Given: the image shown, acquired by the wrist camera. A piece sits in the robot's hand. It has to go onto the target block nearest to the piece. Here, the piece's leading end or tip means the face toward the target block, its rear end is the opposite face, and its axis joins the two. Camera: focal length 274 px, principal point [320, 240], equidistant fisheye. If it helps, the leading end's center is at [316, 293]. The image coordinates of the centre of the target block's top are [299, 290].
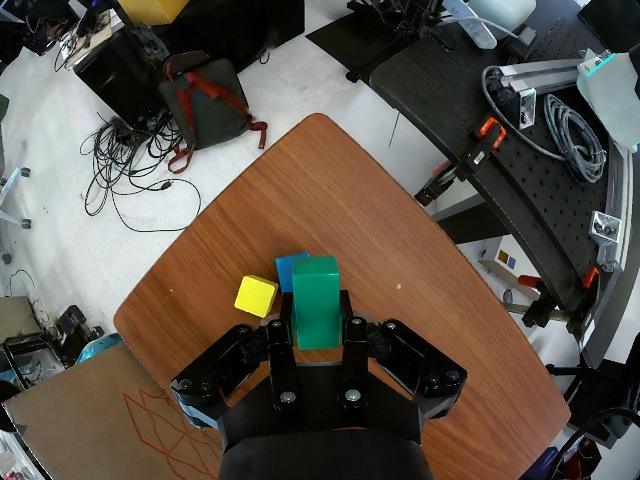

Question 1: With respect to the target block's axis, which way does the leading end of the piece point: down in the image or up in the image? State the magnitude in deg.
24 degrees up

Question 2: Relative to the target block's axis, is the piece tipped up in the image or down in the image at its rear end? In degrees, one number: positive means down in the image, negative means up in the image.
24

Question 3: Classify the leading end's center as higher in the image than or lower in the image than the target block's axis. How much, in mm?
0.4 mm higher

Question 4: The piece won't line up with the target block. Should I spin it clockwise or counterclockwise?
Spin it 10° counterclockwise.

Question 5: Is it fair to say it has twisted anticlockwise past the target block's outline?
No
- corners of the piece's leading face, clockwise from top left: [294, 256], [335, 254], [335, 324], [299, 325]
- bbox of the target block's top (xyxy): [274, 251, 323, 328]
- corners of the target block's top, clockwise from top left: [274, 258], [308, 251], [323, 322], [289, 328]
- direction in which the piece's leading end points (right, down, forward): [-0.03, -0.32, 0.95]

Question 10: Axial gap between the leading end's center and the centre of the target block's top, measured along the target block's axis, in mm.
Unclear from nearly end-on: about 9 to 32 mm. A side view would settle it.
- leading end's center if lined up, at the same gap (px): [297, 293]
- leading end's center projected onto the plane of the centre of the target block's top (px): [315, 290]
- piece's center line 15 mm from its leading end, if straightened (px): [316, 295]
